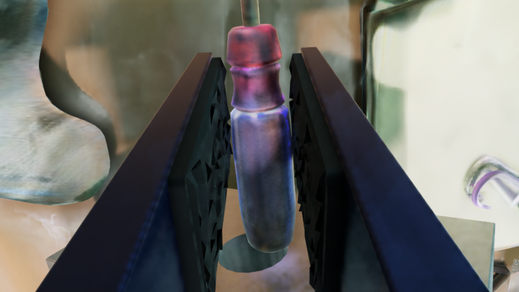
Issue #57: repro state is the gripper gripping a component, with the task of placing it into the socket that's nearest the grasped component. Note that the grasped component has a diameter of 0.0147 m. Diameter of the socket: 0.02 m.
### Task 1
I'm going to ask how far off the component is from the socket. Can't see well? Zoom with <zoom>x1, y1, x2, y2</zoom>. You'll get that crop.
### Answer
<zoom>140, 32, 400, 292</zoom>
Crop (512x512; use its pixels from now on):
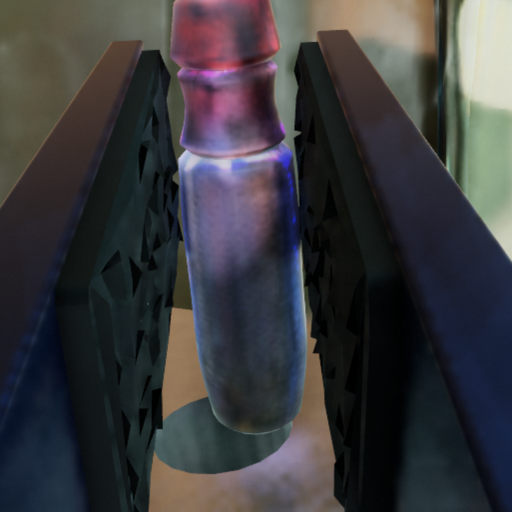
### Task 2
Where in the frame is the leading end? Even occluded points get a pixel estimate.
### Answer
(257, 412)
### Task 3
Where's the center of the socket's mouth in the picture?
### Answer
(222, 430)
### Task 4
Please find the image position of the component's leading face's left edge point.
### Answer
(213, 417)
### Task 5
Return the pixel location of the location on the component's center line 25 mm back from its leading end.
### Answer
(243, 248)
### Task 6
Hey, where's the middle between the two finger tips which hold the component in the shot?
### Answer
(235, 145)
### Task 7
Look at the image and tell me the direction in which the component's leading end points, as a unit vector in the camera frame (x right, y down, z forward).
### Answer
[0.09, 0.92, 0.38]
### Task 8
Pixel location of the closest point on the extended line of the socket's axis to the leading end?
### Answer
(218, 411)
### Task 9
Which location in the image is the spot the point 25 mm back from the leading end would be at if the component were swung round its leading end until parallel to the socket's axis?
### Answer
(231, 244)
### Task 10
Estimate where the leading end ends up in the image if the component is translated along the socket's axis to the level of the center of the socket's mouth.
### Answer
(260, 431)
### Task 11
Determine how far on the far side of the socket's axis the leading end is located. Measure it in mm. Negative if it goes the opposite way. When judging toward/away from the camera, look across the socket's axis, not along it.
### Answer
-2
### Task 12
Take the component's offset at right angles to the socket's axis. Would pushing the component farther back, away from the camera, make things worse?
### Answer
No
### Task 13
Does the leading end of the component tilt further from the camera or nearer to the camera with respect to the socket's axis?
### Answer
Further
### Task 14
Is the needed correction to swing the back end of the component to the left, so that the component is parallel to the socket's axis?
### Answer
Yes
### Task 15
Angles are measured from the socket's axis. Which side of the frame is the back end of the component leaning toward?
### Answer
Right
